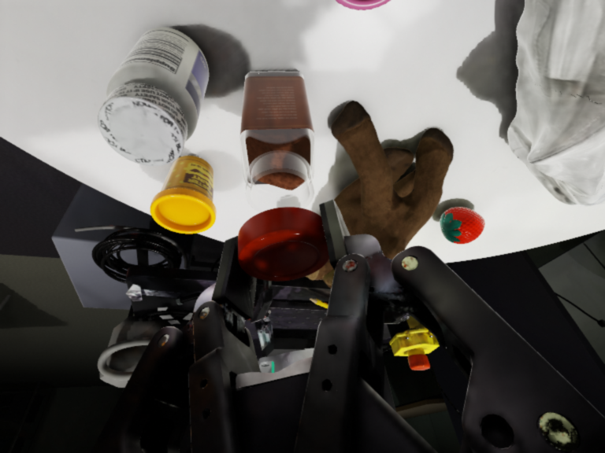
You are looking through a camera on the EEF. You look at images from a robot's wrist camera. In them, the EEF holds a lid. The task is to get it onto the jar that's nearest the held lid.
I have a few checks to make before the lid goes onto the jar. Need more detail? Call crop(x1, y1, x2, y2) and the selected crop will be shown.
crop(190, 130, 340, 280)
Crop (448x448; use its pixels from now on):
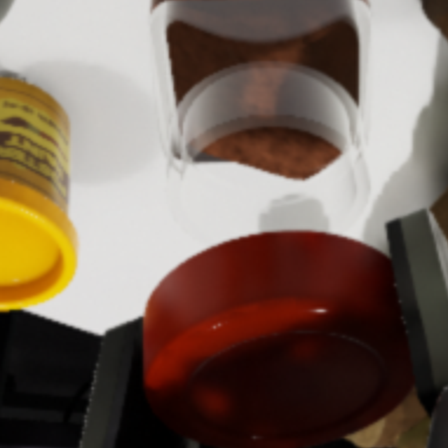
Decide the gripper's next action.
Swing the lid's tail end 3° left, pivoting on its leading end. Then guide it straight on.
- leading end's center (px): (279, 317)
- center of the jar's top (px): (269, 194)
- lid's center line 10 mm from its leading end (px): (285, 368)
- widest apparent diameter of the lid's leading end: 268 px
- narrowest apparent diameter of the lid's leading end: 157 px
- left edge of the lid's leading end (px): (143, 331)
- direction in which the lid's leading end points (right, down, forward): [-0.14, -0.79, 0.60]
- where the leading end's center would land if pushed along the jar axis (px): (272, 194)
